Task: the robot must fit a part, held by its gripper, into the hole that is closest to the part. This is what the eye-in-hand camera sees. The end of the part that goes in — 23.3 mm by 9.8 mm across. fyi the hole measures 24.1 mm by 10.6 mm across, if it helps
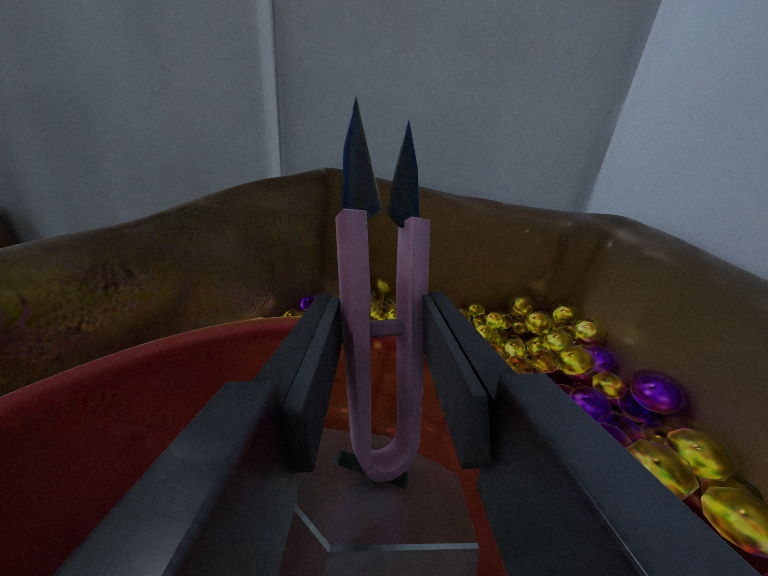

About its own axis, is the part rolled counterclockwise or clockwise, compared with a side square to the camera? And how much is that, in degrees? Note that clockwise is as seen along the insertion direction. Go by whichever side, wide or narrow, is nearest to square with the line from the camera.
24 degrees counterclockwise
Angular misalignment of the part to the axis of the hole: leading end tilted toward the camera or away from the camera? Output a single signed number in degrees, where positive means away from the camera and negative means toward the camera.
16
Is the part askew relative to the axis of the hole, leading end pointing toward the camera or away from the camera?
Away
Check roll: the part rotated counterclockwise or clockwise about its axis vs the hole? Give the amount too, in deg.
36 degrees counterclockwise
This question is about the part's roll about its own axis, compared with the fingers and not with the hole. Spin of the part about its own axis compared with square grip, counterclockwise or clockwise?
Counterclockwise
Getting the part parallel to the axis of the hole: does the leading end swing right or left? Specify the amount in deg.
12 degrees left
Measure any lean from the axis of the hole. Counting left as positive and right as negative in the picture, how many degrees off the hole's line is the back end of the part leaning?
12°
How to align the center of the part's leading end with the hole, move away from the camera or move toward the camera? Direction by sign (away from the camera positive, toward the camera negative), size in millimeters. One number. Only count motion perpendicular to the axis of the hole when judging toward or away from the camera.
2.7
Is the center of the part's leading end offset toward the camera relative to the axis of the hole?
Yes
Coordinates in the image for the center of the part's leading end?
(385, 469)
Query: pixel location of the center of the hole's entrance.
(370, 467)
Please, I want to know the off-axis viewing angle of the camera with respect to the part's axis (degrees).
52
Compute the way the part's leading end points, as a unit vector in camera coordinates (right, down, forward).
[0.01, 1.00, 0.01]
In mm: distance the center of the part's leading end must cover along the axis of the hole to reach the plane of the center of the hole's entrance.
1.8 mm
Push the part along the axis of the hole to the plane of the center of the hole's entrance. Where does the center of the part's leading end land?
(384, 476)
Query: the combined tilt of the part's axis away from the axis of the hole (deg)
20
